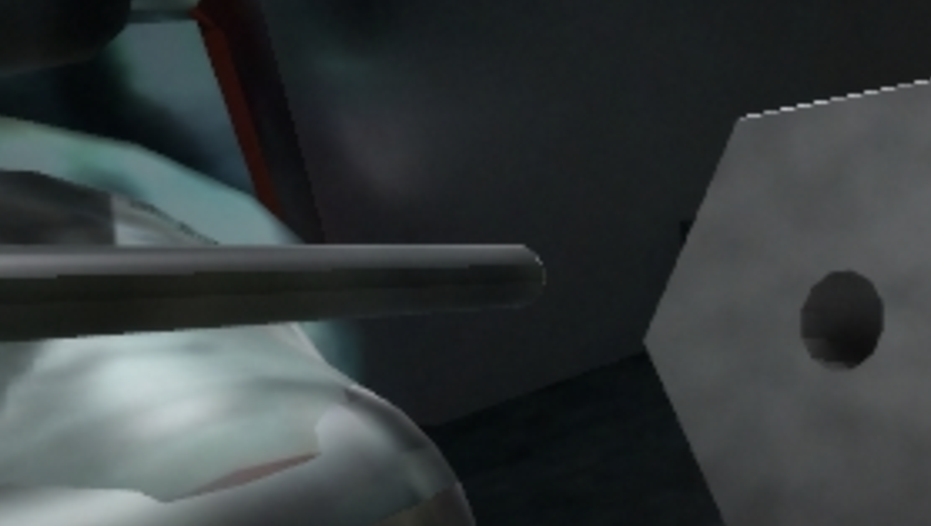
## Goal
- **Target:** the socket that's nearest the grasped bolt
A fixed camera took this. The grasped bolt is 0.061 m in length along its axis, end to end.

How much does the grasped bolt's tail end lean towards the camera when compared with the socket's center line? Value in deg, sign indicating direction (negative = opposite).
4
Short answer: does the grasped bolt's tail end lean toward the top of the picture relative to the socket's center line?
No
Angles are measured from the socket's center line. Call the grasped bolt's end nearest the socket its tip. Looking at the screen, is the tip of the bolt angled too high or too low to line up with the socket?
Too high
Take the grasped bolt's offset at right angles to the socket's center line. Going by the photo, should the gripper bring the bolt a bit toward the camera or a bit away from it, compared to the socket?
A bit toward the camera, 11.2 mm.
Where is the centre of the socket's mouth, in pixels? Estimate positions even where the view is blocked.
[841, 320]
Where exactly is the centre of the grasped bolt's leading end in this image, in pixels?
[526, 275]
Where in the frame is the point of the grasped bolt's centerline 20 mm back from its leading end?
[133, 289]
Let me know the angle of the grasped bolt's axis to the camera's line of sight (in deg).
52°
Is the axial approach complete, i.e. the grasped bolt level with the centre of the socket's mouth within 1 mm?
No
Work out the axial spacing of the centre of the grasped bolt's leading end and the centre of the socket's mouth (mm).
19.0 mm
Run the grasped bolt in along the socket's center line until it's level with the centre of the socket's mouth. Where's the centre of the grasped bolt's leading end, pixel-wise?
[740, 304]
